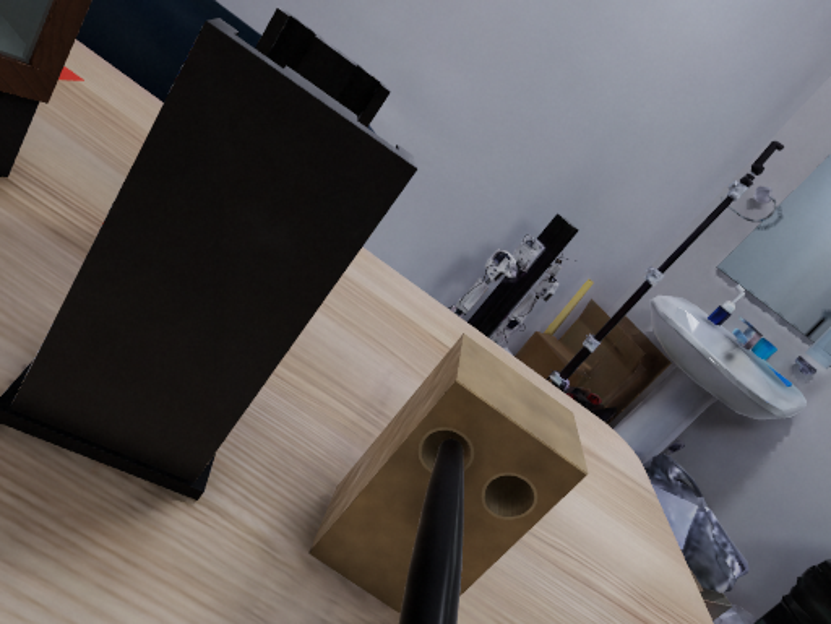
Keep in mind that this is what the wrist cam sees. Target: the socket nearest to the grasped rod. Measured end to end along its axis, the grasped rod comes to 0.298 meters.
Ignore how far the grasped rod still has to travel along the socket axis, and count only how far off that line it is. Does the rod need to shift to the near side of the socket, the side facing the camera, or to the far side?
far
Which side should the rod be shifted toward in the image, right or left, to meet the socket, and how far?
Left, 2 mm
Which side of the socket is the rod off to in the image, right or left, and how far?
Right, 2 mm
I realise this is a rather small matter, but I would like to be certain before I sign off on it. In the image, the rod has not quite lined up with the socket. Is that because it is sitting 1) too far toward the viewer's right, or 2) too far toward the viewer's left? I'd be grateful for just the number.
1
